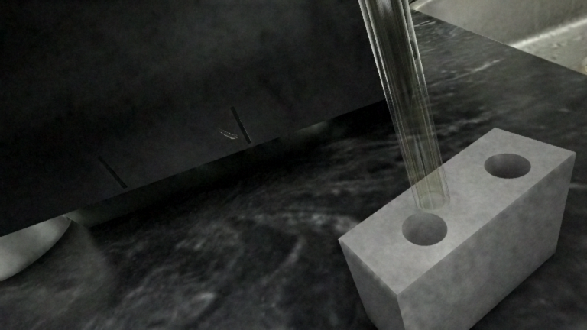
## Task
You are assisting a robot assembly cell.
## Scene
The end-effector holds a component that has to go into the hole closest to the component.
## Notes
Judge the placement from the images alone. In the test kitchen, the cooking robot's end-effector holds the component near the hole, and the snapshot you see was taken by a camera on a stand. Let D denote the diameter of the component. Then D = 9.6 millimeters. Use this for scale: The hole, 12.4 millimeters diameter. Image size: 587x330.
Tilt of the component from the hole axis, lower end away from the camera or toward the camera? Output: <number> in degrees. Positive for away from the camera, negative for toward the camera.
-5
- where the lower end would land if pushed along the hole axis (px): [433, 209]
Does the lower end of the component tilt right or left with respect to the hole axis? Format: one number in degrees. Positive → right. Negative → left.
5
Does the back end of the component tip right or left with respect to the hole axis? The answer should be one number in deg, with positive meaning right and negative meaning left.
-5
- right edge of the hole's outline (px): [447, 227]
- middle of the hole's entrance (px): [423, 228]
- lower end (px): [432, 201]
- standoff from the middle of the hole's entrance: 3.5 mm
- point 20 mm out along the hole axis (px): [416, 177]
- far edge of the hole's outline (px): [422, 212]
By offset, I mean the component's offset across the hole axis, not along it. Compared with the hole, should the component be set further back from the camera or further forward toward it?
Further forward
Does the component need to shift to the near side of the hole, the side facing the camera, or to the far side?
near
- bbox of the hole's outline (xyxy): [401, 212, 447, 245]
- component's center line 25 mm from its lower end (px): [414, 129]
